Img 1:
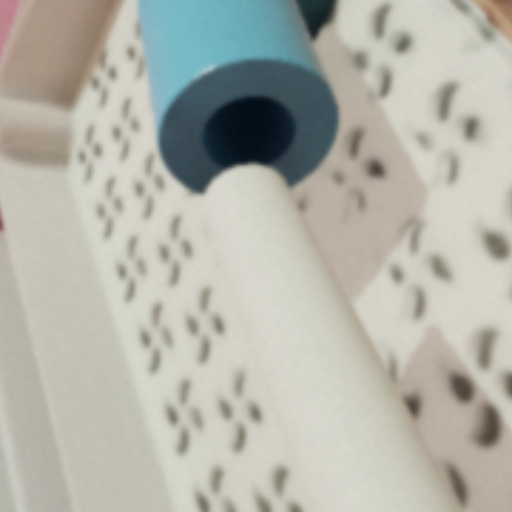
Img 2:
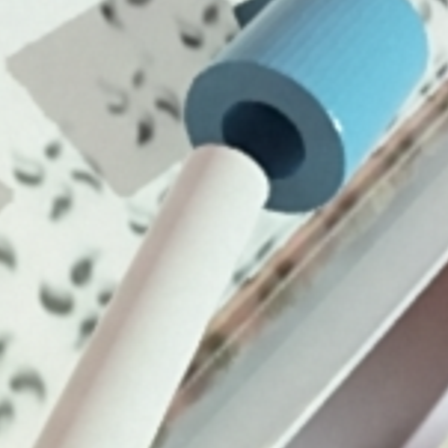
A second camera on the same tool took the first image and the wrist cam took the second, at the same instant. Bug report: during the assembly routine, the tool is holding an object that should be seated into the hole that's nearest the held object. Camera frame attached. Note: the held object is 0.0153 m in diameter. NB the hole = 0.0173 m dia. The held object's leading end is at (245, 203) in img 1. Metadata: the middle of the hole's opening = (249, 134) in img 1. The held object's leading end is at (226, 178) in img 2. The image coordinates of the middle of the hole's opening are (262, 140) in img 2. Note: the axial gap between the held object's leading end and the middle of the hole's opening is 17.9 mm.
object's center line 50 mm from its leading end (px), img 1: (344, 424)
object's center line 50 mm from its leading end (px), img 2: (114, 400)
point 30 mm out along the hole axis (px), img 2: (187, 228)
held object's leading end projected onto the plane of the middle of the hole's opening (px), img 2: (269, 127)
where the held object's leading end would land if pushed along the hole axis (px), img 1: (229, 137)
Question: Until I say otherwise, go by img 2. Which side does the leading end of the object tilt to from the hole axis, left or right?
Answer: left
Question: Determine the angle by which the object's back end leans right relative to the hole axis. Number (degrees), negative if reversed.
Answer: 10.1
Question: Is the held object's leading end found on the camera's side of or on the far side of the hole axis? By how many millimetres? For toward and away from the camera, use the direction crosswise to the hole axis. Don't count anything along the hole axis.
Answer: camera's side, 3.6 mm
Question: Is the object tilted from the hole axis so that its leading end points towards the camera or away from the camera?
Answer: towards
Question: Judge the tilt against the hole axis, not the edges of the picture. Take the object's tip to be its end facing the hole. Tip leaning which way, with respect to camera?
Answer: Toward the camera.
